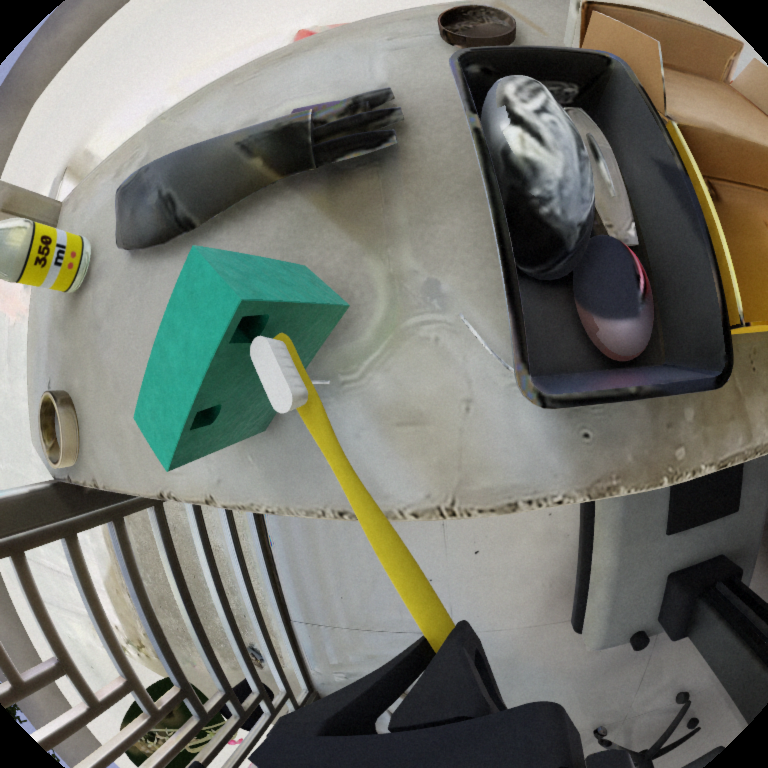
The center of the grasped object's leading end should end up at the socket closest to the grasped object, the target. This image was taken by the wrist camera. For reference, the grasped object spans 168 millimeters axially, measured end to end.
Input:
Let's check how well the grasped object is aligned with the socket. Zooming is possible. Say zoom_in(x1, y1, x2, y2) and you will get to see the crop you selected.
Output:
zoom_in(180, 250, 390, 460)
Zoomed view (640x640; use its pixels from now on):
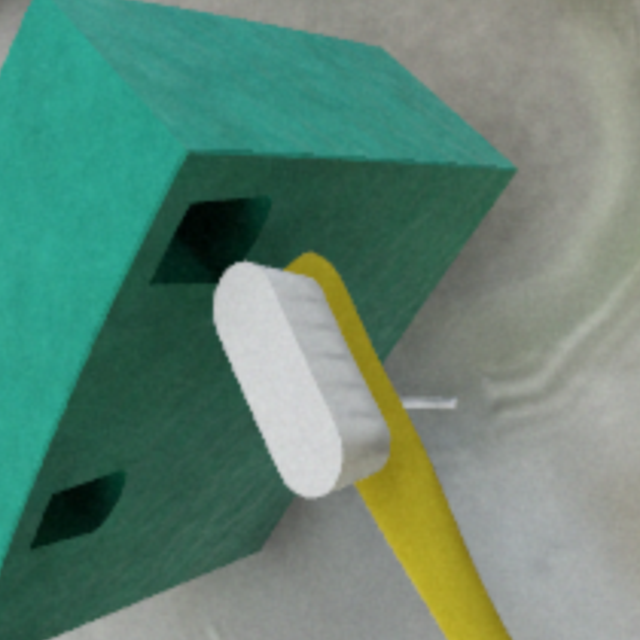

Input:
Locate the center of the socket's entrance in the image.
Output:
[214, 241]

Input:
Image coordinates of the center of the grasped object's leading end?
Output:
[265, 266]

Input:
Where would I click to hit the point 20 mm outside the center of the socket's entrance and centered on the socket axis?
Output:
[310, 348]

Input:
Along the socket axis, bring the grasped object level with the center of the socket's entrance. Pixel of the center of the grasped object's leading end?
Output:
[230, 228]

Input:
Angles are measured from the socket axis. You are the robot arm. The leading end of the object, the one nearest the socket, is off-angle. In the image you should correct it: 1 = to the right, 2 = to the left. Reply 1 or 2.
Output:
2

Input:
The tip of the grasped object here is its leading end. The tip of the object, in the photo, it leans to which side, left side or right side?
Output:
right

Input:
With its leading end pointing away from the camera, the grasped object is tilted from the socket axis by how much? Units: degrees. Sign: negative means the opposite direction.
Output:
-2

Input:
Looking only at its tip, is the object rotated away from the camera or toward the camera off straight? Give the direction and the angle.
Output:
Toward the camera, 2°

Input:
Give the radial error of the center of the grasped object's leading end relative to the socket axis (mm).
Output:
3
